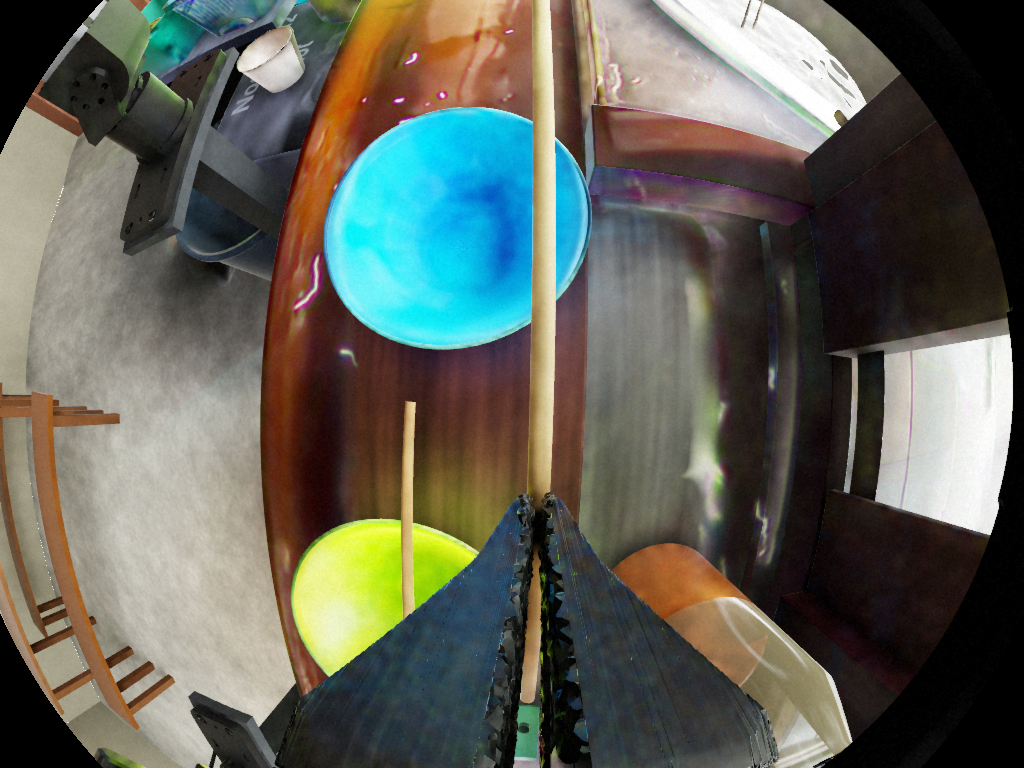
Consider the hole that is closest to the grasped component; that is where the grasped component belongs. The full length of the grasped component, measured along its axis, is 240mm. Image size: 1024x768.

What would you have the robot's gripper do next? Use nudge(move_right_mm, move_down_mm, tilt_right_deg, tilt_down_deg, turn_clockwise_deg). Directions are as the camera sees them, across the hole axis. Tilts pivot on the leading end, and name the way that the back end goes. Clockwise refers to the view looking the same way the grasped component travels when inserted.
nudge(1.2, -2.9, 1, 9, 0)

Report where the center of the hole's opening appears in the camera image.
(523, 727)

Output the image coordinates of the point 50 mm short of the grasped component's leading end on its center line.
(531, 638)

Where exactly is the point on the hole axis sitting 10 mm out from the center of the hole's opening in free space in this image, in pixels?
(524, 724)

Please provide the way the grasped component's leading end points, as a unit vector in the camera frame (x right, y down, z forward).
[0.00, 0.95, 0.30]

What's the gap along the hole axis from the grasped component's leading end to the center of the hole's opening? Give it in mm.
Can't tell exactly when looking along the axis: probably 58 to 85 mm. A side view would settle it.

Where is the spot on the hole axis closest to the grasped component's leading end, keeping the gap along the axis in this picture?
(530, 691)

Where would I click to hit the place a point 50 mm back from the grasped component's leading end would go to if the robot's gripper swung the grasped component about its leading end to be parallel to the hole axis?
(533, 655)

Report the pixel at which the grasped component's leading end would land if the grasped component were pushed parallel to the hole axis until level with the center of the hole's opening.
(521, 731)

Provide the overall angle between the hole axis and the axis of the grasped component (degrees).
8.6°
